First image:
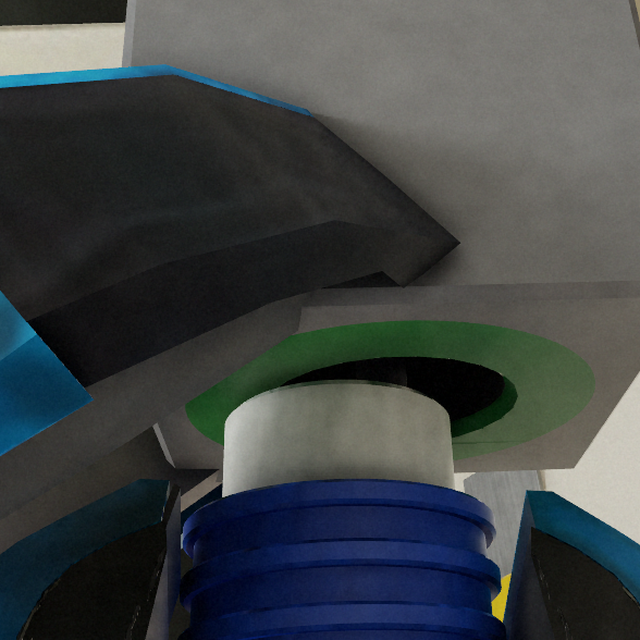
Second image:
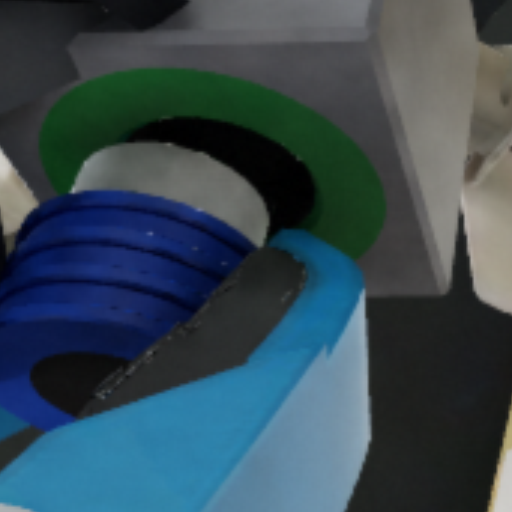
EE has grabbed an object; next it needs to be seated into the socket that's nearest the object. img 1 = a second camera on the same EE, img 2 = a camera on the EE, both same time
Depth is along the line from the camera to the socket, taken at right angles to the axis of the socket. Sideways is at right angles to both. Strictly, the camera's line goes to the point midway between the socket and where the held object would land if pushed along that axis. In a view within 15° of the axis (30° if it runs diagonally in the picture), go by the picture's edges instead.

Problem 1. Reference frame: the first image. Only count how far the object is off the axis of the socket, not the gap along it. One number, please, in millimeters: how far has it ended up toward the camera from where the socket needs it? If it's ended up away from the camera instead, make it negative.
-1.4 mm
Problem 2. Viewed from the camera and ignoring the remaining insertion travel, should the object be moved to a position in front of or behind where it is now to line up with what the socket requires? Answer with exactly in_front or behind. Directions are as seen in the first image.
in_front
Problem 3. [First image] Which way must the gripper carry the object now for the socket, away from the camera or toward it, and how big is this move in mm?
Toward the camera, 1.4 mm.
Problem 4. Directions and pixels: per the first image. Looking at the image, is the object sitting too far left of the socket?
Yes
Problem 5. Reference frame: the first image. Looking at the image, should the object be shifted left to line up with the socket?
No
